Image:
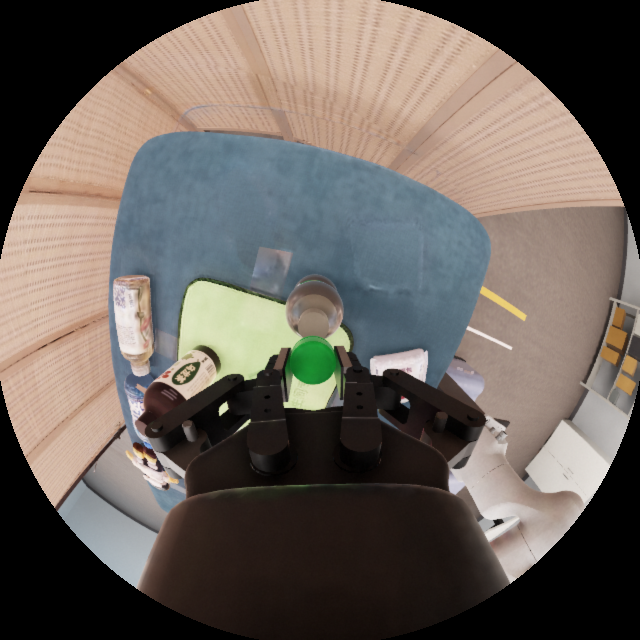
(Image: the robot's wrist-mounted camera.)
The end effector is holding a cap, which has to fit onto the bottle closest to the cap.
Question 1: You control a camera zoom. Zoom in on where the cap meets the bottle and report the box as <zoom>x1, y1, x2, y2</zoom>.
<zoom>280, 300, 380, 400</zoom>
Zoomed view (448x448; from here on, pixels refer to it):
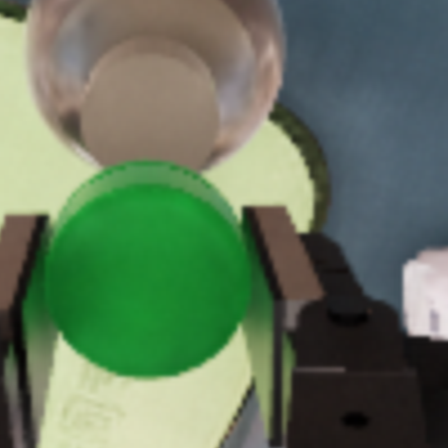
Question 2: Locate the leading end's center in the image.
(147,252)
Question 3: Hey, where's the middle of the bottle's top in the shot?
(149,122)
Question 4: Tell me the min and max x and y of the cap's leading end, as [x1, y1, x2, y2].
[51, 158, 243, 341]
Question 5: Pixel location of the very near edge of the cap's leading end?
(151,157)
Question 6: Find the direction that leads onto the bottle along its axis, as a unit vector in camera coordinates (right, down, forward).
[-0.01, -0.28, 0.96]
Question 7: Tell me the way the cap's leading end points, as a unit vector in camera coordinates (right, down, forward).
[-0.03, -0.13, 0.99]
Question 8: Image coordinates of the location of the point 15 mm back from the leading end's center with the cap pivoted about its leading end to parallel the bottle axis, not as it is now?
(145,297)
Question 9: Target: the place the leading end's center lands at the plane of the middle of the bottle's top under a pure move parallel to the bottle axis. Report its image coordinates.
(150,181)
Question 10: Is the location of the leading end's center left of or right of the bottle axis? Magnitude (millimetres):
right, 1 mm
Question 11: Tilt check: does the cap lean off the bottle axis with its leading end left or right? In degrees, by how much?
left, 1°
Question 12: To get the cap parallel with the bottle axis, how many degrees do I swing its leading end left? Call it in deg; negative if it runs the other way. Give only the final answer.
-1
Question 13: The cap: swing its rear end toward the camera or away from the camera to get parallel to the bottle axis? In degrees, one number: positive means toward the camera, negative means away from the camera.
-9
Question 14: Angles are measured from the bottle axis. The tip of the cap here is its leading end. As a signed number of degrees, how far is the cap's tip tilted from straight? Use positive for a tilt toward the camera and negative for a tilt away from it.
-9°
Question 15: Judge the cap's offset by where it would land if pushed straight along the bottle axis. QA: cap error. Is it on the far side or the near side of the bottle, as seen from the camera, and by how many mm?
Far side, 11 mm
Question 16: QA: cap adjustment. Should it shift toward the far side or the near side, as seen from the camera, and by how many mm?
Near side, 11 mm
